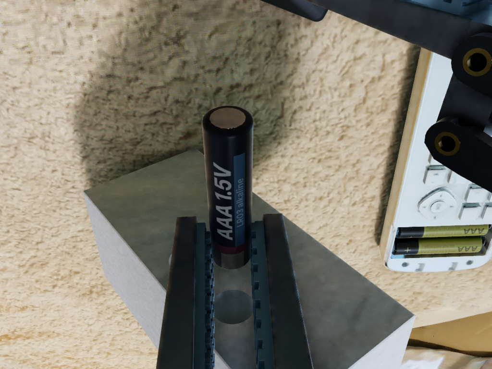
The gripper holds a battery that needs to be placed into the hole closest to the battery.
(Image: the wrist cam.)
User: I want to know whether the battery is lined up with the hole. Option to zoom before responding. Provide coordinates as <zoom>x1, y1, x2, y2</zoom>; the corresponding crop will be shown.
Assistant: <zoom>100, 129, 340, 369</zoom>
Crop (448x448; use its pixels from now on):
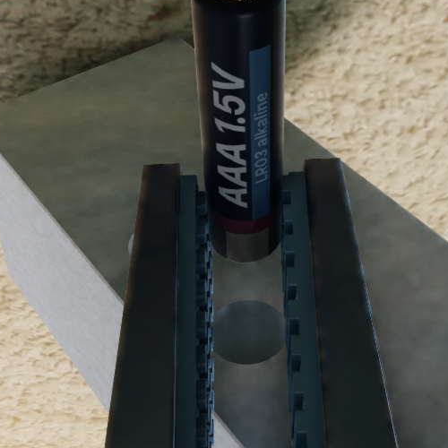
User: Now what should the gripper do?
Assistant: Tilt the battery's back end 7° further from the camera, pivoting on its leading end. Then push it straight in.
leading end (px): (245, 240)
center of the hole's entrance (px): (247, 331)
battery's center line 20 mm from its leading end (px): (242, 140)
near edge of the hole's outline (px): (248, 364)
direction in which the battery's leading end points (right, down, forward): [0.00, 0.73, 0.68]
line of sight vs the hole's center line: 40°
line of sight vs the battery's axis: 38°
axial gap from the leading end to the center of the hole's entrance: 19 mm
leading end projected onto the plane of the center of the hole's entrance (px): (248, 330)
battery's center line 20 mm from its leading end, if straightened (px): (241, 127)
